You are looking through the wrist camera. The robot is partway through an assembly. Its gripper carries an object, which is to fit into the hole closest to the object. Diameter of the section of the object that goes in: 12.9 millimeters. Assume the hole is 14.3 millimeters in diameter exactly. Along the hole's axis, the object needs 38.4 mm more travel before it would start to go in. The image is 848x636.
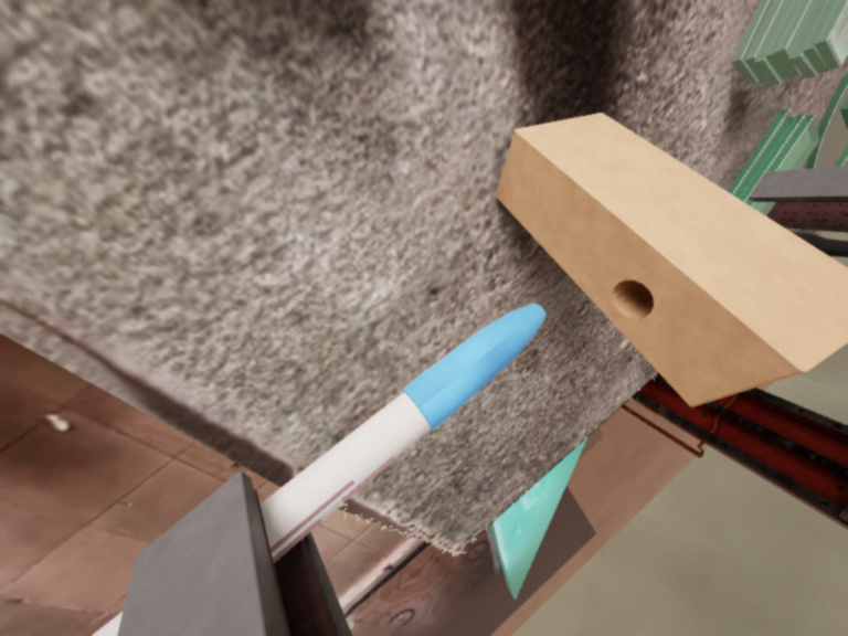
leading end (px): (539,309)
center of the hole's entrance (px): (631,299)
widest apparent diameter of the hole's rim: 44 px
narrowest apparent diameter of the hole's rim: 36 px
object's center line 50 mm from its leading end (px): (412,413)
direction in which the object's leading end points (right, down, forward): [0.78, -0.55, 0.31]
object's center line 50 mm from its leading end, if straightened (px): (389,371)
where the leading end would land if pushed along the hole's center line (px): (627,273)

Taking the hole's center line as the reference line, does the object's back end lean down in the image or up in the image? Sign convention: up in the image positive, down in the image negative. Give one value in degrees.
-14

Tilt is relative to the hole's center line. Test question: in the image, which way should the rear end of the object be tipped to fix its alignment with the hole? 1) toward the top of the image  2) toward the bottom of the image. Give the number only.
1

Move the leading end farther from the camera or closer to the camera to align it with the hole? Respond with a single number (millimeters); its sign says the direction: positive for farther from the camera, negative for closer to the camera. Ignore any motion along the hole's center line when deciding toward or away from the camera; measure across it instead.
3.8

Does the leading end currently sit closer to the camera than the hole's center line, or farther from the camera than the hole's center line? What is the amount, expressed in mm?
closer, 3.8 mm

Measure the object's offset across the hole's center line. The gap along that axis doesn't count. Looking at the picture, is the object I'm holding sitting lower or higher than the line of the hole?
higher

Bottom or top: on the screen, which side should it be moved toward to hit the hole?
bottom
